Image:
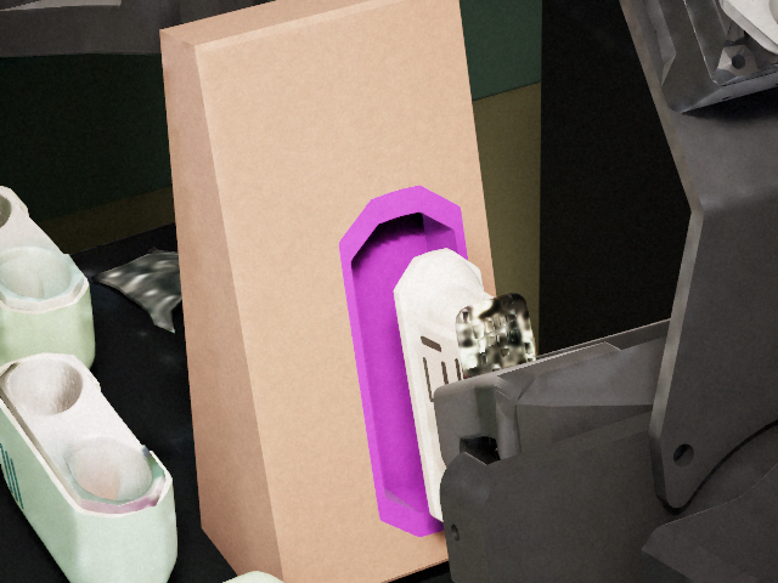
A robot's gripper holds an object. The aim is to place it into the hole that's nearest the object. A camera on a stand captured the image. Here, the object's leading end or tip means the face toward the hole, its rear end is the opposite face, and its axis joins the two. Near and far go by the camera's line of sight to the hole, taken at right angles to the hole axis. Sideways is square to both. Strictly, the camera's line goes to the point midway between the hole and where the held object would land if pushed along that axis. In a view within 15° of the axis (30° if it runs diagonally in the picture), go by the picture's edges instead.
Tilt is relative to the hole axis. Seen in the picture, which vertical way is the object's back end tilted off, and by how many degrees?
Up, 2.6°

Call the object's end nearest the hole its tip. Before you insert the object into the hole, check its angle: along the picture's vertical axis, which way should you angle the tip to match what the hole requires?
Up

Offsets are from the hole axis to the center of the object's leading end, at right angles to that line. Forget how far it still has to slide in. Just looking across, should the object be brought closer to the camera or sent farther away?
closer

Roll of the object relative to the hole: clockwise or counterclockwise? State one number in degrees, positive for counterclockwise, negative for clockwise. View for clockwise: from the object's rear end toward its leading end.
-0.6

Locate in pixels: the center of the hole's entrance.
[419, 365]

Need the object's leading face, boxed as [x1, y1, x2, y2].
[393, 250, 507, 527]

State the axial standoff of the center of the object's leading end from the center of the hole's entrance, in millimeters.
8.5

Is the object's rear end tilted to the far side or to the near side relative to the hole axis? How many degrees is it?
3.4° to the near side

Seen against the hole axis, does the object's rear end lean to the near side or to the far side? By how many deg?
3.4° to the near side

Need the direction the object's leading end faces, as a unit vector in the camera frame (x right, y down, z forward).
[-0.43, -0.19, 0.88]

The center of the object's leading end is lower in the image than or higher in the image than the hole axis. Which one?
Lower

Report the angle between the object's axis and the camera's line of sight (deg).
30.6

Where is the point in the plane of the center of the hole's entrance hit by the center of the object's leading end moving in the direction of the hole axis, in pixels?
[430, 378]

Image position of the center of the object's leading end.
[451, 391]
